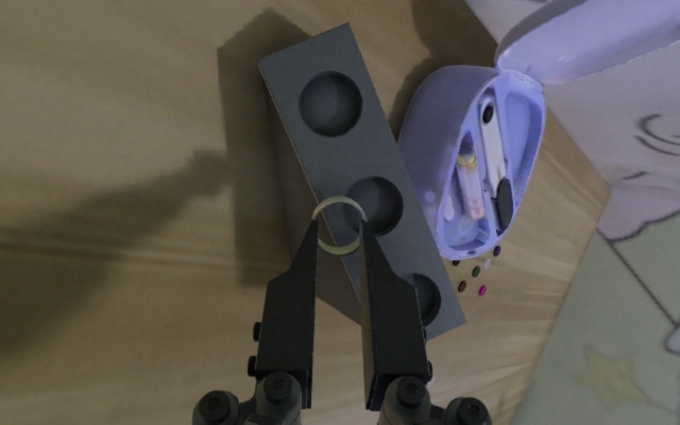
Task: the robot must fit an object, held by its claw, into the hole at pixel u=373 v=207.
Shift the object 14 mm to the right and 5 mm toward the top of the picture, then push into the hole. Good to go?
Not yet. Swing the object's tail end 4 degrees to the right, pivoting on its leading end. Then make that move, and push it straight in.

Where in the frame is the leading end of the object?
[338, 222]

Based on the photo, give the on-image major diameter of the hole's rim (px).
62 px

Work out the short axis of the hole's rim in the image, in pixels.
60 px

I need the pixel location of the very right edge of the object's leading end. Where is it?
[365, 222]

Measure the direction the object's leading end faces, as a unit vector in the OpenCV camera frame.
[-0.04, -0.14, 0.99]

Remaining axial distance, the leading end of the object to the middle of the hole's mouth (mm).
Unclear when looking along the axis: roughly 0 to 16 mm. A look from the side would settle it.

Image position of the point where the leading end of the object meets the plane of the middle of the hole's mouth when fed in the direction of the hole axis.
[335, 219]

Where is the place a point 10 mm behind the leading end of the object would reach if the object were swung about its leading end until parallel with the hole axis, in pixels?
[341, 227]

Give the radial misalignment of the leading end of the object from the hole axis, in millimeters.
15 mm
